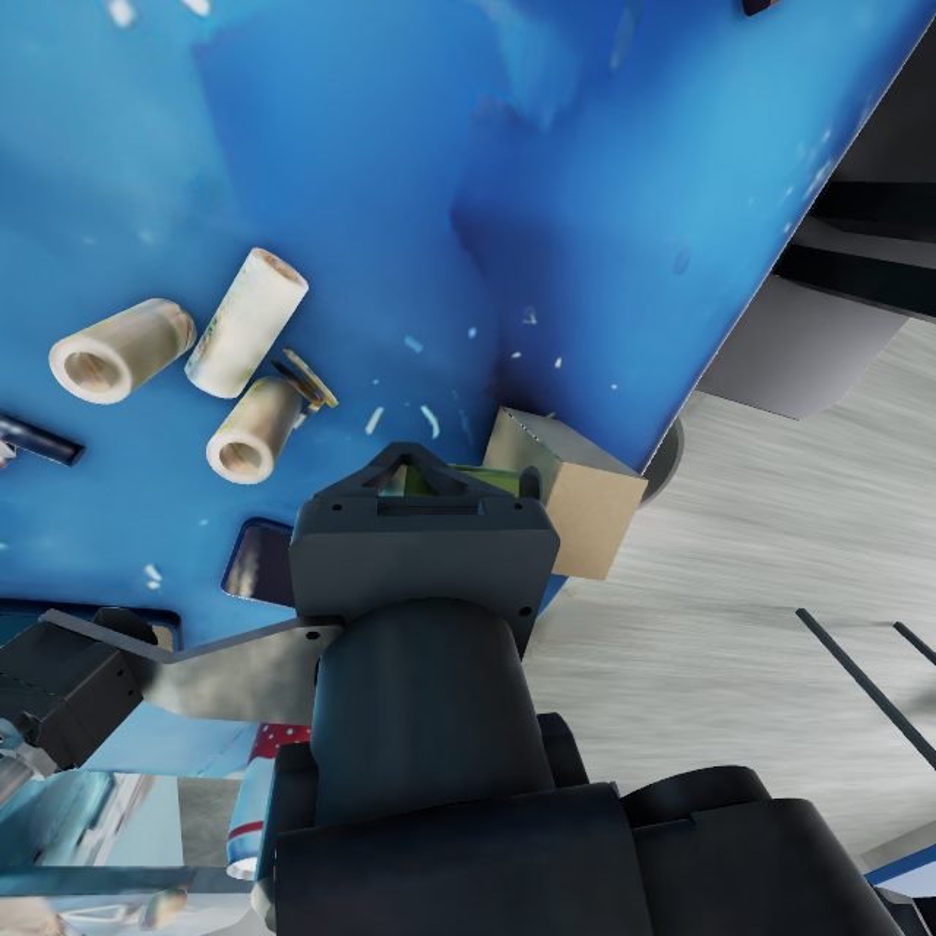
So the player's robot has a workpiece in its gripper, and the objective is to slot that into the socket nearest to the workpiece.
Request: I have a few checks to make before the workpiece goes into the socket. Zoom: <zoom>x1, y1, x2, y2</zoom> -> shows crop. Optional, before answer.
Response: <zoom>340, 340, 590, 590</zoom>
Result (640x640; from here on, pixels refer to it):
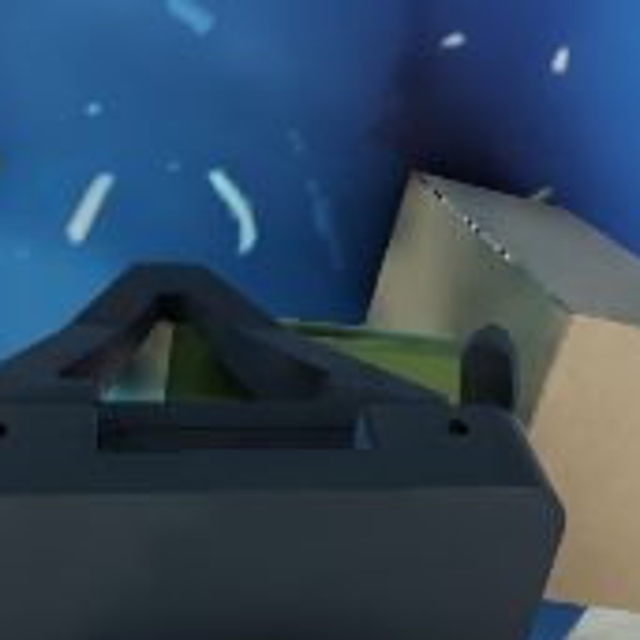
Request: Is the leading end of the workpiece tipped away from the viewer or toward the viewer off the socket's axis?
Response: Toward
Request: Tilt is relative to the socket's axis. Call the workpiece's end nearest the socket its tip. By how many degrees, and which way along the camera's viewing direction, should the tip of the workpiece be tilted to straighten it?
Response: 13° away from the camera
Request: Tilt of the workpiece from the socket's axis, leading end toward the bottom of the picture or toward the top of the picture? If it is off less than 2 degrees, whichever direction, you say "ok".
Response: Up
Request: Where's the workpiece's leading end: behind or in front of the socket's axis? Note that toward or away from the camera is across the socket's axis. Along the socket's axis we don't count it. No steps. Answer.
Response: Behind
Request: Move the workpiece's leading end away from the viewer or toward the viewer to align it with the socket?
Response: Toward
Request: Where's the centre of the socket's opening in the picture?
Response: [476, 412]
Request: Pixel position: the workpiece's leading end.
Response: [445, 406]
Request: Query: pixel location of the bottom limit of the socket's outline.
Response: [462, 489]
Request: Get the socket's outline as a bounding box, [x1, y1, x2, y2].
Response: [444, 337, 512, 489]
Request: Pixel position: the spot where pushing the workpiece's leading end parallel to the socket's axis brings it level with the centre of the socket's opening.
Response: [461, 409]
